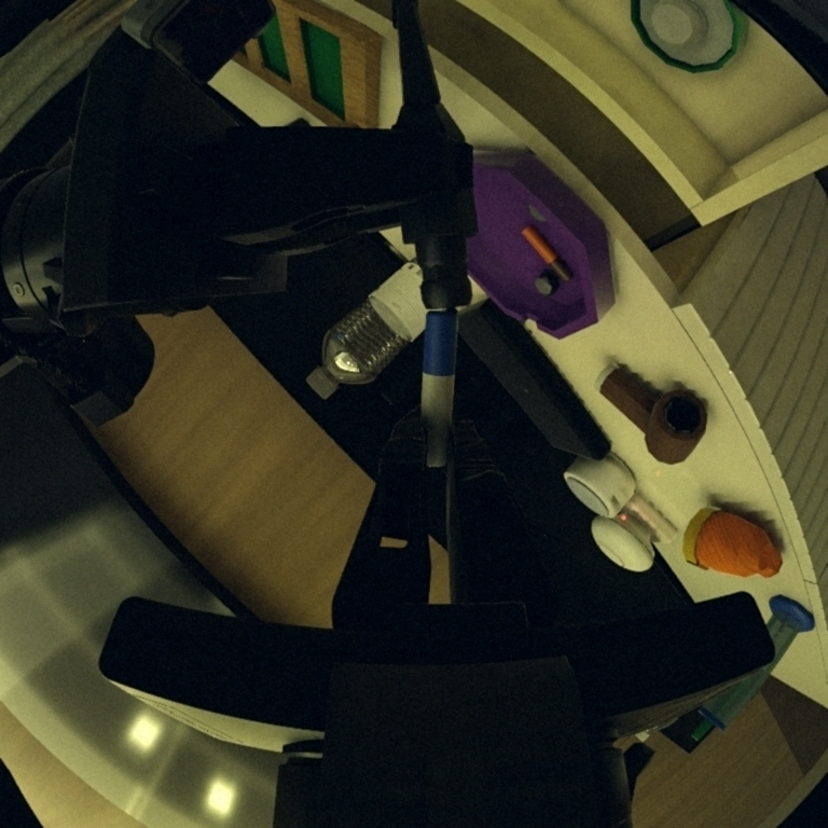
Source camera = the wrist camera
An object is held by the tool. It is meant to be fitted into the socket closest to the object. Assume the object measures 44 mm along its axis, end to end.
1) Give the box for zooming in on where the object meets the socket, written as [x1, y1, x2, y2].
[330, 270, 500, 440]
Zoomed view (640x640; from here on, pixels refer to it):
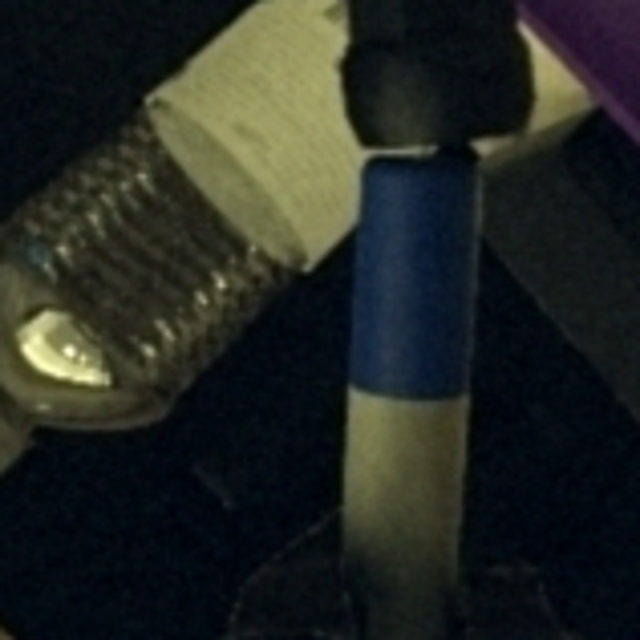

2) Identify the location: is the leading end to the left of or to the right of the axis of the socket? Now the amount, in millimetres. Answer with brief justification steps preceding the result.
Leading end at x=422, y=158, socket at x=444, y=138
Gap along the axis ≈ 1.1 mm
Pushed straight in, it lands at x=420, y=142
Its miss has a component of 25.2 px to the left
Scale that way ≈ 13.82 px/mm
Offset = 25.2 / 13.82 = 1.8 mm
Final answer: Left, 1.8 mm

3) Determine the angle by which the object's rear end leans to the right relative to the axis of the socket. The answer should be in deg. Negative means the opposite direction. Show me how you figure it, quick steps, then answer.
Leading end at x=422, y=158
30 mm back along its center line: x=399, y=553
If it were straight, that would be at x=468, y=552
The difference has a component of 69.1 px to the left
At about 13.08 px/mm, that's 69.1 / 13.08 = 5.3 mm
Its rear end leans asin(5.3 / 30) = 10° that way, so its leading end points to the right
Final answer: -10

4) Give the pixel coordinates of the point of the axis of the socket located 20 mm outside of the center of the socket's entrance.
x=476, y=403

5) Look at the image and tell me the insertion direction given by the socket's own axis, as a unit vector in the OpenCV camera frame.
[-0.13, -0.94, -0.30]

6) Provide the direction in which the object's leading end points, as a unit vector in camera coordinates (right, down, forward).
[0.04, -0.95, -0.32]

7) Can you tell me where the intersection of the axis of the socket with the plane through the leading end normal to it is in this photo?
x=446, y=153
